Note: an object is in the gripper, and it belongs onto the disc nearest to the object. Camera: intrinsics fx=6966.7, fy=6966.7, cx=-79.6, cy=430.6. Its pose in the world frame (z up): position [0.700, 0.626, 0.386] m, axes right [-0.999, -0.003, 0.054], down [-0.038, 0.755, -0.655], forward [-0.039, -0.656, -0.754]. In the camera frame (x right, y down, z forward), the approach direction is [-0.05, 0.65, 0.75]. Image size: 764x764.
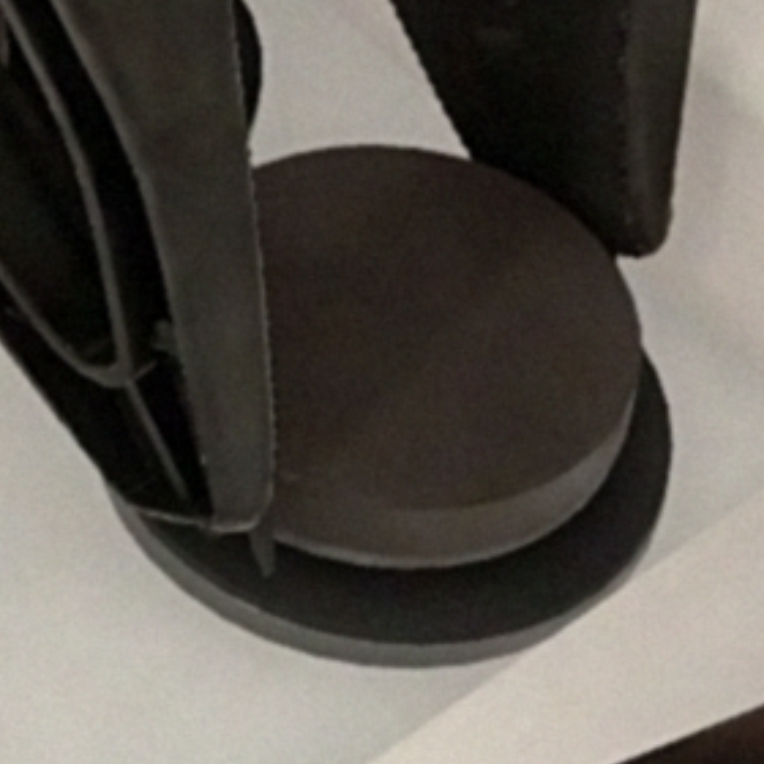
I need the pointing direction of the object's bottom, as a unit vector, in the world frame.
[0.01, 0.01, -1.00]
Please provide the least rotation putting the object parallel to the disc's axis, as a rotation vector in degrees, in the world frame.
[-1, 1, 0]
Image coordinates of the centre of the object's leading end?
(385, 386)
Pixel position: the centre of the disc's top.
(382, 411)
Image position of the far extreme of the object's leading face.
(412, 214)
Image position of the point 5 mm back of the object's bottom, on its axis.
(393, 338)
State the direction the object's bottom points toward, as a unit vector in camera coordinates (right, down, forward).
[-0.07, 0.66, 0.75]
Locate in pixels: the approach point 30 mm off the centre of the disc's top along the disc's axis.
(429, 117)
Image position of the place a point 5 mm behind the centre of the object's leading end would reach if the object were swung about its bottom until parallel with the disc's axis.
(392, 338)
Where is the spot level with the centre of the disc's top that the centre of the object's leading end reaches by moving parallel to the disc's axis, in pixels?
(381, 410)
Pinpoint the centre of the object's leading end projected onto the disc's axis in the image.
(386, 386)
